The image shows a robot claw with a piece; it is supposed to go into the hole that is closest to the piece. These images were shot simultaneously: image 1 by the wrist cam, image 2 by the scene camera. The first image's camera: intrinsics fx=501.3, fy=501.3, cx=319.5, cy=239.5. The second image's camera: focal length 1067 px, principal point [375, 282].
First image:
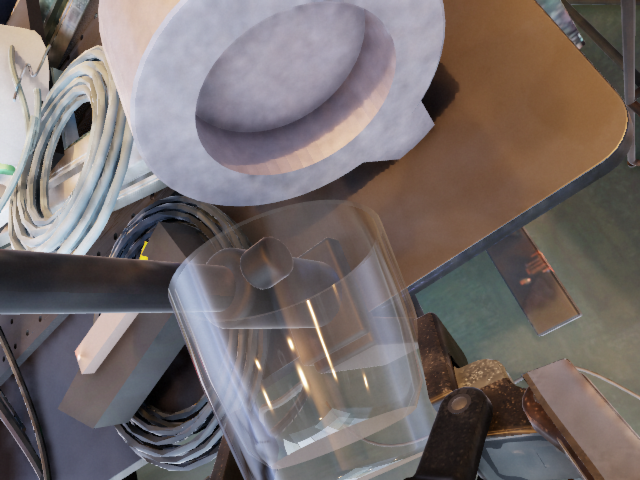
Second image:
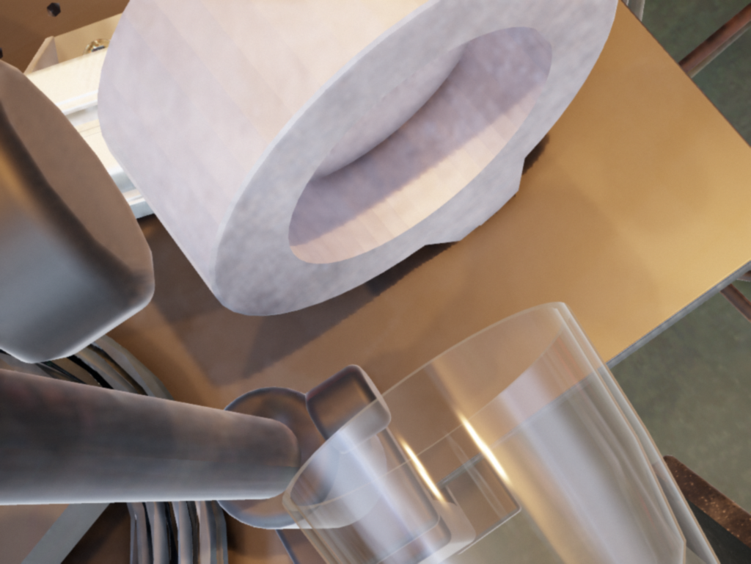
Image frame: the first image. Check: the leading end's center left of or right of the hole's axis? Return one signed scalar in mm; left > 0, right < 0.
33.4
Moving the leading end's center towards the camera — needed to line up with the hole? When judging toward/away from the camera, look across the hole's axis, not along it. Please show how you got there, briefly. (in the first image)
The first image: leading end at [280, 268], hole at [300, 101]
The second image: leading end at [430, 410], hole at [423, 153]
Let g be the gap along the axis, d the offset away from the first image's camera, and s the offset to the right in the first image
s ≈ -33.4 mm
In the first image it looks 44.4 mm out along the axis: 0.75 g + 0.65 d + 0.08 s = 44.4
In the second image it looks -35.8 mm across the axis (right is positive): -0.56 d + 0.83 s = -35.8
Solving: g = 50.3 mm, d = 14.4 mm
=> Yes
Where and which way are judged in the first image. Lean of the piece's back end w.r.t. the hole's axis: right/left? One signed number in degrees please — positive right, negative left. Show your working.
Leading end at [280, 268]
50 mm back along its center line: [333, 408]
If it were straight, that would be at [342, 404]
The difference has a component of 9.3 px left
At about 3.3 px/mm, that's 9.3 / 3.3 = 2.8 mm
Its back end leans asin(2.8 / 50) = 3° that way, so its leading end points right
=> -3
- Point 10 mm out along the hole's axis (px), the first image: [311, 120]
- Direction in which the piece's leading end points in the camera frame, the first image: [-0.36, -0.82, 0.45]
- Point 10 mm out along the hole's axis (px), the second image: [449, 183]
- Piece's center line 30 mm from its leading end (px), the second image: [509, 524]
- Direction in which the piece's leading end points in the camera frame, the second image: [-0.55, -0.77, 0.32]
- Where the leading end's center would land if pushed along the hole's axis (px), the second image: [302, 245]
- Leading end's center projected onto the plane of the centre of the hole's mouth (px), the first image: [233, 164]
